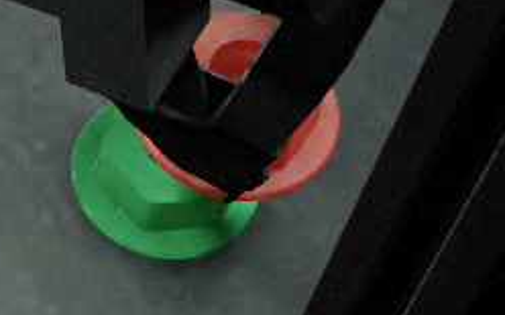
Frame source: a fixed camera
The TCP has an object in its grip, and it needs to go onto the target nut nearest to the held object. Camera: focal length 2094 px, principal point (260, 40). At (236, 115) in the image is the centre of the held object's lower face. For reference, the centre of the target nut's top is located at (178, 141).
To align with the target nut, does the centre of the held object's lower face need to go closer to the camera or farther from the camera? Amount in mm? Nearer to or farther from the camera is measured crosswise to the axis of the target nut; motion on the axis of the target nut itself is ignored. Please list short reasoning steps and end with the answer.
Bottom at (236, 115), target nut at (178, 141)
Gap along the axis ≈ 20.0 mm
Pushed straight on, it lands at (214, 176)
Its miss has a component of 21.8 px closer to the camera
Scale that way ≈ 4.85 px/mm
Offset = 21.8 / 4.85 = 4.5 mm
Answer: Farther, 4.5 mm
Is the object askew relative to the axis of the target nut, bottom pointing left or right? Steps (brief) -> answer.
Bottom at (236, 115)
10 mm back along its center line: (245, 80)
If it were straight, that would be at (247, 82)
The difference has a component of 3.1 px left
At about 6.19 px/mm, that's 3.1 / 6.19 = 0.5 mm
Its rear end leans asin(0.5 / 10) = 3° that way, so its bottom points right
Answer: Right
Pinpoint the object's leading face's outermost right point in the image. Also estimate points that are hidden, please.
(335, 145)
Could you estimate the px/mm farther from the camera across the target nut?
4.8
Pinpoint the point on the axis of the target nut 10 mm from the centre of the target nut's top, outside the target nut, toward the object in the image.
(188, 110)
